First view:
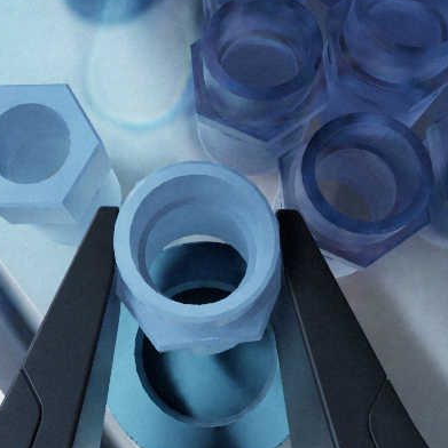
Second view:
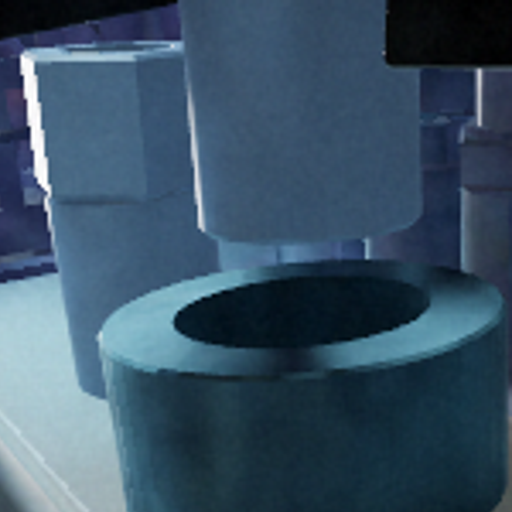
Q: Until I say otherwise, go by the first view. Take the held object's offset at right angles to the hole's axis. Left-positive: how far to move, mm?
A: -0.8 mm
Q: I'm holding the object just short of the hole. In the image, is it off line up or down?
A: up
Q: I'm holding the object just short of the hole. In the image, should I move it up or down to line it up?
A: down
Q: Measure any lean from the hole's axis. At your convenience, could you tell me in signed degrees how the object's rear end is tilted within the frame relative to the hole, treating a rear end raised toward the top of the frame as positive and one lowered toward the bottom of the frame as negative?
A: +2.3°
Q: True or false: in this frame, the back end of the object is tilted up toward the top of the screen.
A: True
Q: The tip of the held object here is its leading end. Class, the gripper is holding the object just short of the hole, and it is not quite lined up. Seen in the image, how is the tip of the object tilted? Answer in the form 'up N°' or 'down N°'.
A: down 2.3°
